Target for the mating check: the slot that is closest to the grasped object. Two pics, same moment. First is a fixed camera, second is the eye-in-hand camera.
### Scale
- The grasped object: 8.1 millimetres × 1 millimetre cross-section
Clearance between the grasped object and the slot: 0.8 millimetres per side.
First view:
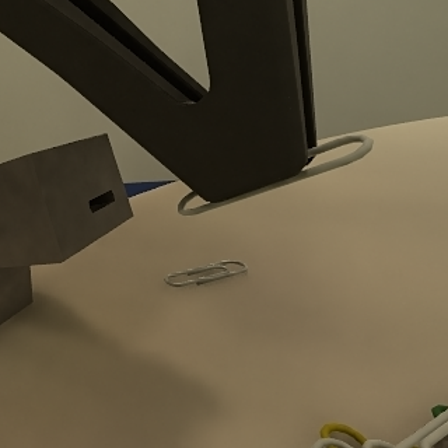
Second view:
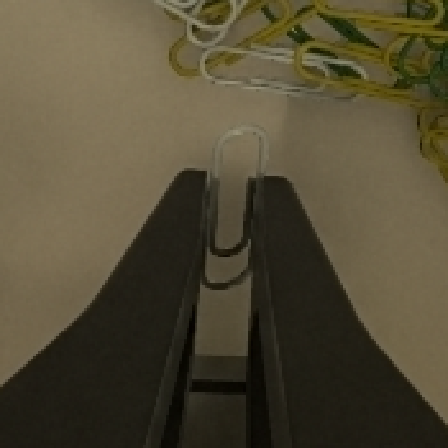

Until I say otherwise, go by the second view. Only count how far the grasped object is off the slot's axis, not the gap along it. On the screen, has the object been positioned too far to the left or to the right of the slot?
It has been positioned too far to the right.
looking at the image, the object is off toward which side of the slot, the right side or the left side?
the right side
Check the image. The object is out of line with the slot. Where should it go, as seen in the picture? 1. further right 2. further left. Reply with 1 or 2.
2
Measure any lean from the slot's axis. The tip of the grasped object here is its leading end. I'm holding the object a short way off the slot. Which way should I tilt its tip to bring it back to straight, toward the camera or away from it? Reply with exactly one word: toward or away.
toward
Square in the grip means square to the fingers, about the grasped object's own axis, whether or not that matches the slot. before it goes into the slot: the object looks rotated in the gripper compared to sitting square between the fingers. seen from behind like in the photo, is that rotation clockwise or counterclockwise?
counterclockwise
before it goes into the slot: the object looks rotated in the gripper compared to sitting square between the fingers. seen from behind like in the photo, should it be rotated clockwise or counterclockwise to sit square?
clockwise
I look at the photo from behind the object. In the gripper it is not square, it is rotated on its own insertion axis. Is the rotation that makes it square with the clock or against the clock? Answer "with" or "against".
with
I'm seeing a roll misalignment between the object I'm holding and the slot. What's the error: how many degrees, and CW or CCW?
18° CCW
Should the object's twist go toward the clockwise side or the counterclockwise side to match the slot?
clockwise
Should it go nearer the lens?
Yes
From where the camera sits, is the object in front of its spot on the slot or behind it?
behind
